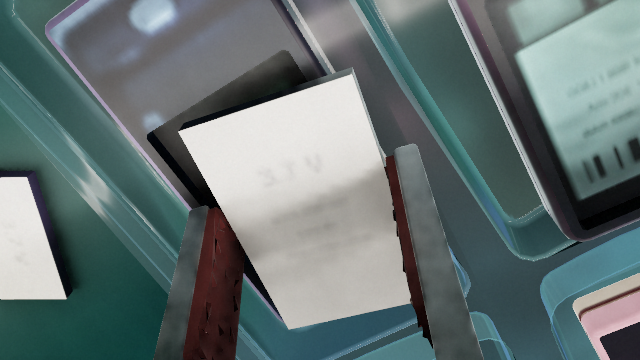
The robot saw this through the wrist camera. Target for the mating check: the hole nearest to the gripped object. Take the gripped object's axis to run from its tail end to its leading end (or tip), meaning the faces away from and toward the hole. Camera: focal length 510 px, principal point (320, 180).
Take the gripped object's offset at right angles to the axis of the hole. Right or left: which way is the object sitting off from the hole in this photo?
right

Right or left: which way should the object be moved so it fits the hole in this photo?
left

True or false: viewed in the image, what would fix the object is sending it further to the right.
False

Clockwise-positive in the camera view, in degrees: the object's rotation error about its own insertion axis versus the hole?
11.5°

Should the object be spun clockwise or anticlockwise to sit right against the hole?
anticlockwise

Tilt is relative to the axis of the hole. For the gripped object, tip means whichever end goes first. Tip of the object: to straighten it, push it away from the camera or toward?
Away

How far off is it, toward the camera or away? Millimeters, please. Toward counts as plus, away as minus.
+1 mm
